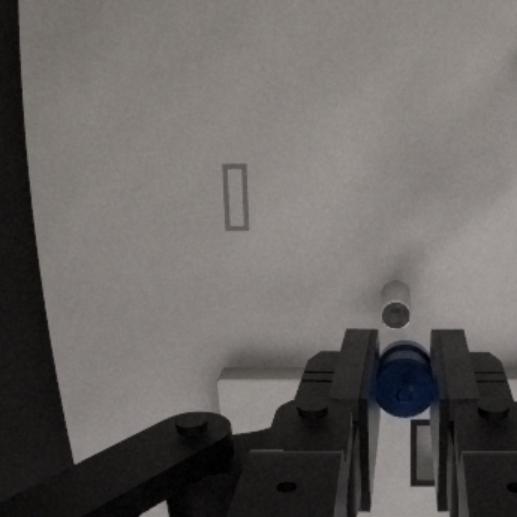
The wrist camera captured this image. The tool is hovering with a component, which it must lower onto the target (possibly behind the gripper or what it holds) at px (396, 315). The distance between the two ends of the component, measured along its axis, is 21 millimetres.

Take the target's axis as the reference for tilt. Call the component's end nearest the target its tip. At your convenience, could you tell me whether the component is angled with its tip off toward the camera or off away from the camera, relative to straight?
Away
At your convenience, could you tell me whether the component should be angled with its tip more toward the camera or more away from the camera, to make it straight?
Toward
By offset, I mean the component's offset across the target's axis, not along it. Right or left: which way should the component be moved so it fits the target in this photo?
left
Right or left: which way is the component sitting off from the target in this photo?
right
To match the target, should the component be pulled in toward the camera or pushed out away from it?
Pulled in
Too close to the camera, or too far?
Too far.
